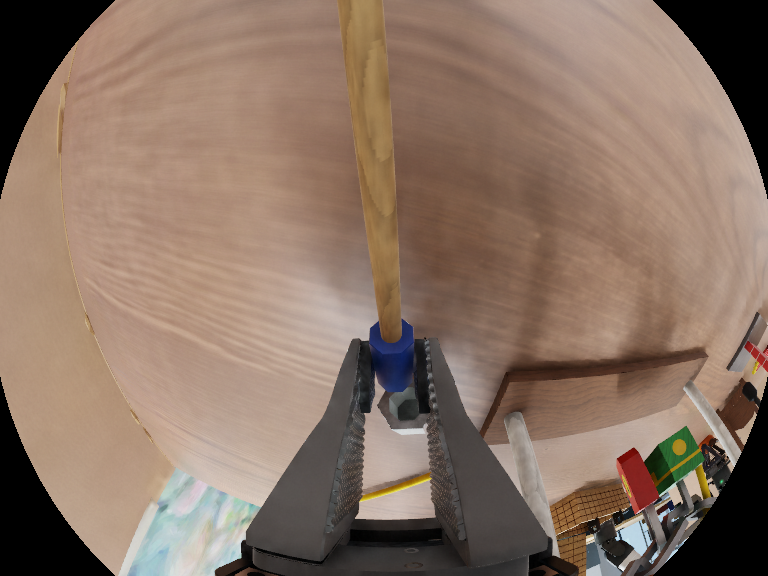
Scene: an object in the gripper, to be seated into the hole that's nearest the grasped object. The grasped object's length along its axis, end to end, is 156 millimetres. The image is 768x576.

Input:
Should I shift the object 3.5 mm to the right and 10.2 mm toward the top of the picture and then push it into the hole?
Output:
Not yet. That move goes the wrong way. Tilt the object's rear end 6 degrees to the left and 8 degrees toward the bottom of the picture, pivoting on its leading end. Shift the object 3.5 mm to the right and 10.2 mm toward the bottom of the picture. Then push it straight in.
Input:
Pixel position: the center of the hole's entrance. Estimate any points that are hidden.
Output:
(406, 403)
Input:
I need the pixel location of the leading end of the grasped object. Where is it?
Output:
(395, 377)
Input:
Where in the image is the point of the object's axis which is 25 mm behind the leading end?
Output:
(392, 350)
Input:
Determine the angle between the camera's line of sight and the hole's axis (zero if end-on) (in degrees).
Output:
11 degrees
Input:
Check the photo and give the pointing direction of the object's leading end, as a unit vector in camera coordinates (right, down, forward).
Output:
[0.07, 0.67, 0.74]
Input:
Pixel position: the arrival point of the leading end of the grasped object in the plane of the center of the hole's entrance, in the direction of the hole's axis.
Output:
(398, 384)
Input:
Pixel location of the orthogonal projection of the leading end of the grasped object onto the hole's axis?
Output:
(403, 398)
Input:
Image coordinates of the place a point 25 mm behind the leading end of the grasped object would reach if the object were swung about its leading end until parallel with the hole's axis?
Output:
(386, 359)
